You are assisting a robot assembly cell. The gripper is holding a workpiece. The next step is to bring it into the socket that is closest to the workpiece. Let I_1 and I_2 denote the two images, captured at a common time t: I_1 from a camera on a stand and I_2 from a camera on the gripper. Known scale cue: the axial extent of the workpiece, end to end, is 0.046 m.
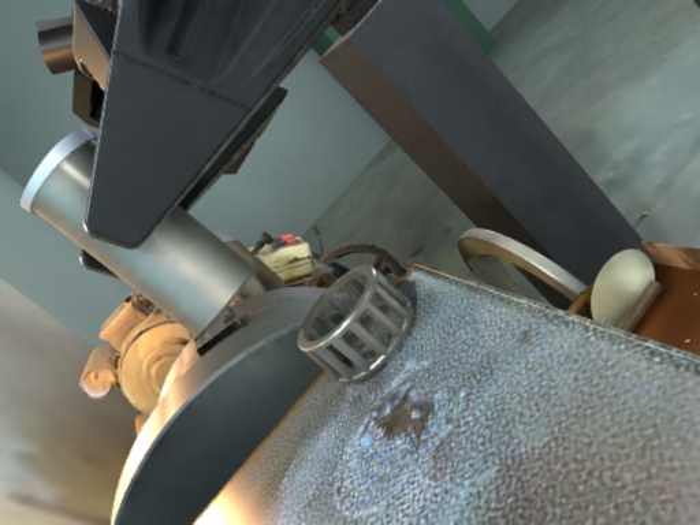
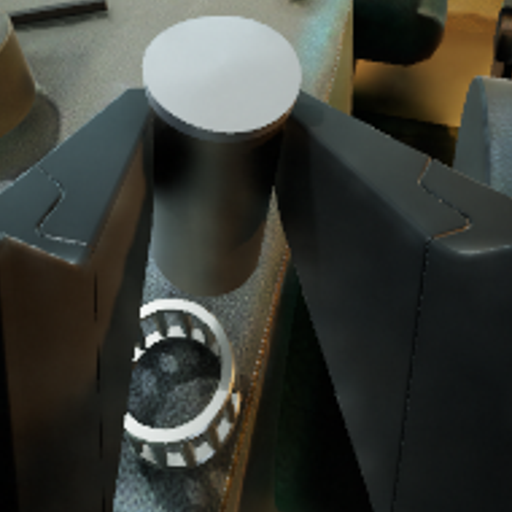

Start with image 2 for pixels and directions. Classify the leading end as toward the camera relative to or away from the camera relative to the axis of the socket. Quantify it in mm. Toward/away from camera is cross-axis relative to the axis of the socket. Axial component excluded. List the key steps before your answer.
Image 2: leading end at [205, 242], socket at [166, 364]
Image 1: leading end at [227, 303], socket at [334, 305]
Let g be the gap along the axis, d the offset away from image 2's camera, and s the offset to the right in image 2
s ≈ 12.6 mm
In image 2 it looks 14.6 mm out along the axis: 0.41 g + 0.91 d - 0.1 s = 14.6
In image 1 it looks 18.1 mm out along the axis: 0.94 g - 0.2 d + 0.27 s = 18.1
Solving: g = 17.7 mm, d = 9.5 mm
So: 9.5 mm away
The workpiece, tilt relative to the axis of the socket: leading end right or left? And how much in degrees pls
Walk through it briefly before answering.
Leading end at [205, 242]
30 mm back along its center line: [214, 138]
If it were straight, that would be at [181, 134]
The difference has a component of 29.8 px right
At about 6.53 px/mm, that's 29.8 / 6.53 = 4.6 mm
Its tail end leans asin(4.6 / 30) = 9° that way, so its leading end points left
So: 9 degrees left
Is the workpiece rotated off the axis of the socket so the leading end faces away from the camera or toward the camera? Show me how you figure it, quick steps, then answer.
Leading end at [205, 242]
30 mm back along its center line: [214, 138]
If it were straight, that would be at [181, 134]
The difference has a component of 11.5 px toward the camera
At about 5.21 px/mm, that's 11.5 / 5.21 = 2.2 mm
Its tail end leans asin(2.2 / 30) = 4° that way, so its leading end points away from the camera
So: away
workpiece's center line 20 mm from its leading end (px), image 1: [155, 245]
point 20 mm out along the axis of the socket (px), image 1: [269, 247]
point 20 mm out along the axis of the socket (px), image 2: [147, 310]
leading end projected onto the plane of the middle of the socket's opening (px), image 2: [216, 293]
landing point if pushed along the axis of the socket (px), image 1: [286, 351]
